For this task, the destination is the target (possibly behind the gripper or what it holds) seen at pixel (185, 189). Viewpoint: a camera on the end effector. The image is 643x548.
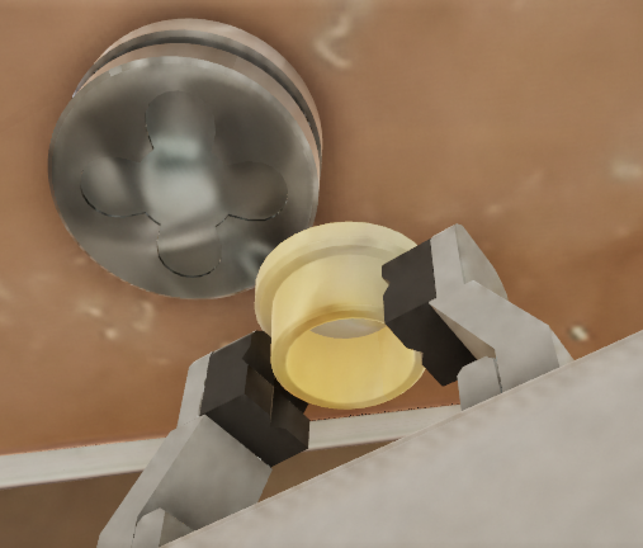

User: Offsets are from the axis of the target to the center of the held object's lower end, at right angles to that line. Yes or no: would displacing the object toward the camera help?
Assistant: Yes

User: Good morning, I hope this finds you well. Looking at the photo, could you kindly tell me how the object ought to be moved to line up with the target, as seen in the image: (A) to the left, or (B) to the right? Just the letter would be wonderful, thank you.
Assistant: A

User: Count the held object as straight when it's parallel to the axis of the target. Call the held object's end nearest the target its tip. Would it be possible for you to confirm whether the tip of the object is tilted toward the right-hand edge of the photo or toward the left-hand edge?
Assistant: It is tilted toward the left-hand edge.

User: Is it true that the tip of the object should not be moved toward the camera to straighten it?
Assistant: Yes
